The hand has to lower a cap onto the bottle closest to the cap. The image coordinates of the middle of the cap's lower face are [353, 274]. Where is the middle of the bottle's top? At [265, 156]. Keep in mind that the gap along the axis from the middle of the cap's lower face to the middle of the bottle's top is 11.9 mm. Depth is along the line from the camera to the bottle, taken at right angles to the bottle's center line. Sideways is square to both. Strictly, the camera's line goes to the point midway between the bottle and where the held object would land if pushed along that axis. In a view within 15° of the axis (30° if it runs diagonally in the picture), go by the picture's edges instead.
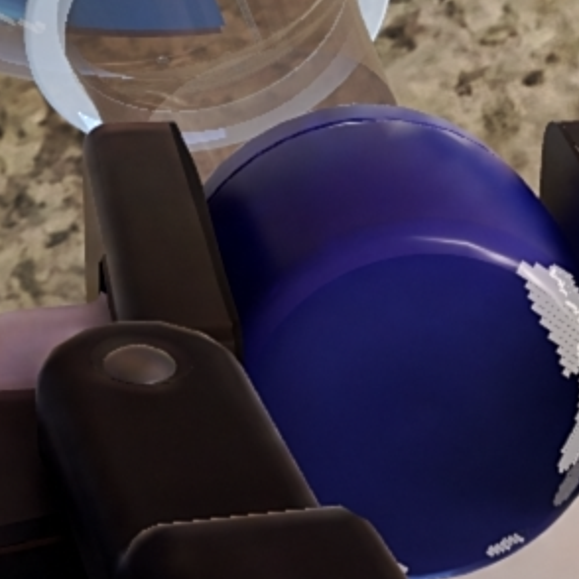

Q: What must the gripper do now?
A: Swing the cap's rear end 22° away from the camera, pivoting on its leading end. Move the cap 2.9 mm left and 3.3 mm towards the camera. Then slide it straight on.

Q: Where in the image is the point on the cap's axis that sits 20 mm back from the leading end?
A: [413, 405]

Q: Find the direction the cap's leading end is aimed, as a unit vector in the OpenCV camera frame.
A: [-0.03, -0.26, 0.96]

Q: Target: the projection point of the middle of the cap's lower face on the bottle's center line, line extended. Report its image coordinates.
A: [307, 262]

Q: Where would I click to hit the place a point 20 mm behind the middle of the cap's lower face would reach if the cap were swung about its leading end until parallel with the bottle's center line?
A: [439, 482]

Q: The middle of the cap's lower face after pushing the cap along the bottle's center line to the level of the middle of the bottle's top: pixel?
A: [308, 169]
